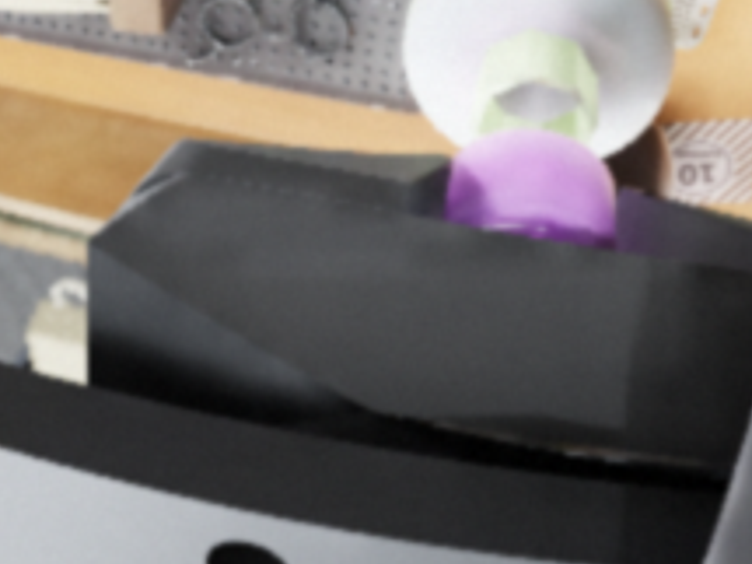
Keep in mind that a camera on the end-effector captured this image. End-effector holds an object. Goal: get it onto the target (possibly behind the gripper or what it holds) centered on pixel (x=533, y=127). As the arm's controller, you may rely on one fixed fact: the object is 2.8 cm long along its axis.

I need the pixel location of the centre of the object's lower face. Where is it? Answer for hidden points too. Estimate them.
x=528, y=188

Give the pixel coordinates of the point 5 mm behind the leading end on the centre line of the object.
x=526, y=211

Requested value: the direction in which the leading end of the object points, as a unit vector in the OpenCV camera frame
[0.06, -0.68, 0.73]

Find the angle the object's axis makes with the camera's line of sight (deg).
46

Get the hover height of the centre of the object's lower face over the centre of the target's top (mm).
15.9

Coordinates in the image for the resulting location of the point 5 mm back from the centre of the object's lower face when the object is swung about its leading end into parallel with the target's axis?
x=526, y=209

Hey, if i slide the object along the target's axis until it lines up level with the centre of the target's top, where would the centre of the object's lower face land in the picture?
x=532, y=130

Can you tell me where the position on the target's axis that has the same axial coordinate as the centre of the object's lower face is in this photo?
x=528, y=186

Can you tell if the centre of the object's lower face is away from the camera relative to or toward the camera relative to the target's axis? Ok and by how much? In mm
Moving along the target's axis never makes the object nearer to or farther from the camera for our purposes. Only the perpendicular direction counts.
0.5 mm away

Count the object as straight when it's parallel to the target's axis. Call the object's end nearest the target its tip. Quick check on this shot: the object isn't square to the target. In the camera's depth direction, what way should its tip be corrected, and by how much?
Away from the camera, 7°

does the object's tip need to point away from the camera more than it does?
yes
